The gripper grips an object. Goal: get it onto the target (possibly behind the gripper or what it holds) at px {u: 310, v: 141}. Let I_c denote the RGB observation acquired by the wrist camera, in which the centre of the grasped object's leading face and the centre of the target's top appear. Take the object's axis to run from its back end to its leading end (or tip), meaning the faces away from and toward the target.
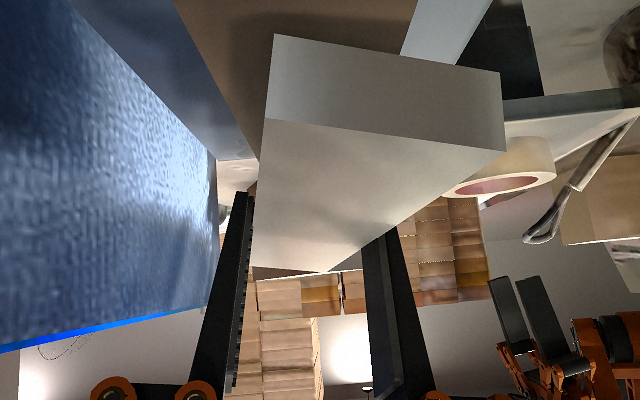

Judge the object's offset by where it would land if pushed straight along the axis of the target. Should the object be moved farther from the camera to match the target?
No

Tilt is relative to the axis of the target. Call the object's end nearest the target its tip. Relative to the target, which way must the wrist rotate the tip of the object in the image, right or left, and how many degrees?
Left, 8.6 degrees

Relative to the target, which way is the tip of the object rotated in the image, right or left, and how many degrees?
Right, 8.6 degrees

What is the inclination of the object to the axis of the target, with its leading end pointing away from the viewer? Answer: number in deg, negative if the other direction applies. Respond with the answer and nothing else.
7.2

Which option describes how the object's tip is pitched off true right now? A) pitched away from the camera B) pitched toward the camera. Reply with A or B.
A

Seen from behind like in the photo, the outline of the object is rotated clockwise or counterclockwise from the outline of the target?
clockwise

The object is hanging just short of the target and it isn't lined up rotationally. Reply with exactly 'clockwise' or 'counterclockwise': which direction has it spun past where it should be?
clockwise

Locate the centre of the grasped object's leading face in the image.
[314, 194]

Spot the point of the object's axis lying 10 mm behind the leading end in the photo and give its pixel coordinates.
[313, 218]

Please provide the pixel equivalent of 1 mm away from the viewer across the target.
0.9

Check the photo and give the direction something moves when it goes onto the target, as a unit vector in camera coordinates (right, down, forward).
[-0.09, -0.98, 0.19]

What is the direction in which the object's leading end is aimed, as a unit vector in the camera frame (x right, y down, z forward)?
[0.06, -0.95, 0.31]

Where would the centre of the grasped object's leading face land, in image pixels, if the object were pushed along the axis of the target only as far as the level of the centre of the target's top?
[310, 151]

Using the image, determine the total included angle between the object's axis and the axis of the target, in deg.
11.2
